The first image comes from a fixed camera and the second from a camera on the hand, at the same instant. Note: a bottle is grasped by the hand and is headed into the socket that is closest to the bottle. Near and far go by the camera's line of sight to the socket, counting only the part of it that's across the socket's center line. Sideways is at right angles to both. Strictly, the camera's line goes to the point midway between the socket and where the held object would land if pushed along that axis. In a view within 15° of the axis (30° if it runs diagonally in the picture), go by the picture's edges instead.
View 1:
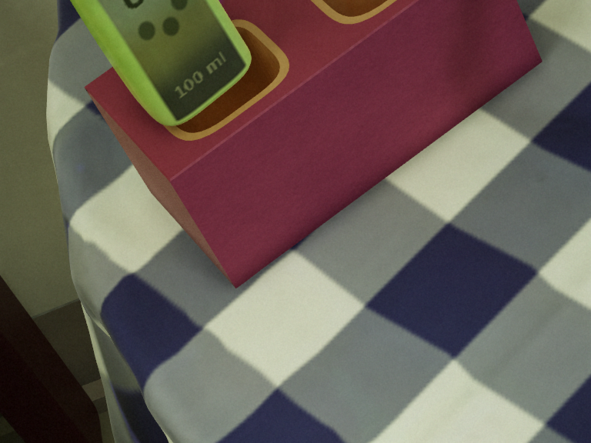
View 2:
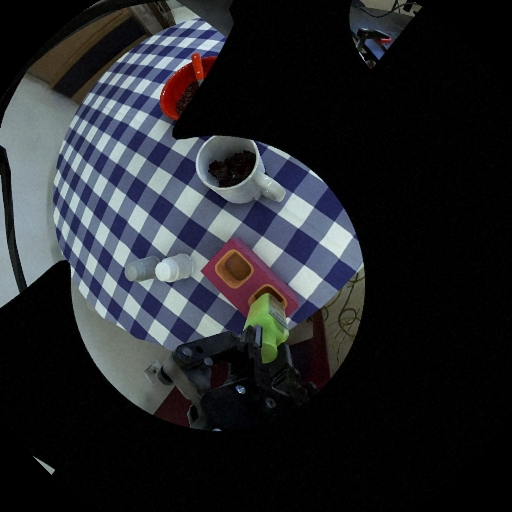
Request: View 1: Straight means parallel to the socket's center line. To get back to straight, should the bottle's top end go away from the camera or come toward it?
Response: Away

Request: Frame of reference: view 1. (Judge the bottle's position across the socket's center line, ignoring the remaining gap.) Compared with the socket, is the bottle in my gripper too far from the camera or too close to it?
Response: It's too far from the camera.

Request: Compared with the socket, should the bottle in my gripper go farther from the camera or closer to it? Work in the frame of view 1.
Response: It should go closer to the camera.

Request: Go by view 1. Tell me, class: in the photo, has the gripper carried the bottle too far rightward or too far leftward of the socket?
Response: It has carried it too far leftward.

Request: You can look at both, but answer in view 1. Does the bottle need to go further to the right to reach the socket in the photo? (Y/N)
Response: Y

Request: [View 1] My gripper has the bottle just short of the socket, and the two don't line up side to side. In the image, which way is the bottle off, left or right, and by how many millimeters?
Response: Left, 6 mm

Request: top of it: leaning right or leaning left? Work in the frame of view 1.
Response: left

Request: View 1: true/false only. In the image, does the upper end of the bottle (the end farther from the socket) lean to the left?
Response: true
